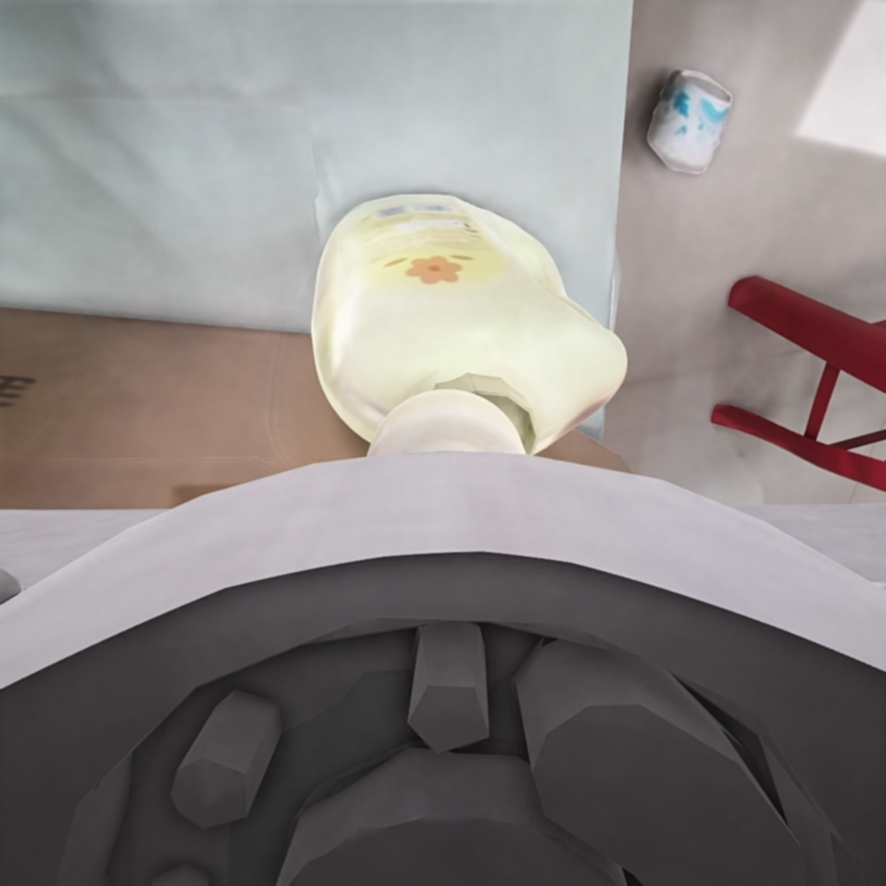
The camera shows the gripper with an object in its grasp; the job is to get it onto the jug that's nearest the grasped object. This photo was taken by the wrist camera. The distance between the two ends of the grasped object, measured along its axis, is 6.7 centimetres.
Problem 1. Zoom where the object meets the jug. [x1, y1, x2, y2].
[270, 250, 660, 640]
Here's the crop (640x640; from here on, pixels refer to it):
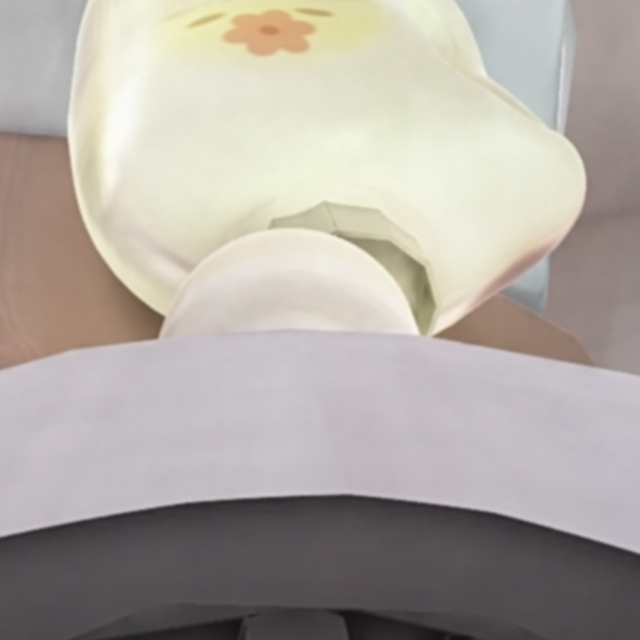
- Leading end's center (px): [289, 351]
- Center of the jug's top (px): [340, 321]
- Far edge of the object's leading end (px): [324, 462]
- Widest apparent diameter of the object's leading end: 252 px
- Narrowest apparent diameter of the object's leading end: 238 px
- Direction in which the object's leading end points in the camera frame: [0.01, -0.27, 0.96]
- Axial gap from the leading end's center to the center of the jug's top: 14.5 mm
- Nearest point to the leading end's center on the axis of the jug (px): [354, 356]
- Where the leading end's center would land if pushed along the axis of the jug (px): [279, 315]
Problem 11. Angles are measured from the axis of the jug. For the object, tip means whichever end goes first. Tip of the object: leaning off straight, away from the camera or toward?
Away
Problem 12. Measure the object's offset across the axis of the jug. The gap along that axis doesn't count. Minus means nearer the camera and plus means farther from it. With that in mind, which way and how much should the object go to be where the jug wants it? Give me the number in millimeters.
+7.5 mm
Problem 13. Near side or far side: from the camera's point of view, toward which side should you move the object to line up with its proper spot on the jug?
Far side
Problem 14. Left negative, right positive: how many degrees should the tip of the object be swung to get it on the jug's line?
-4°
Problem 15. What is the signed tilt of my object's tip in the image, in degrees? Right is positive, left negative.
4°
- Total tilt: 22 degrees
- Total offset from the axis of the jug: 15.7 mm
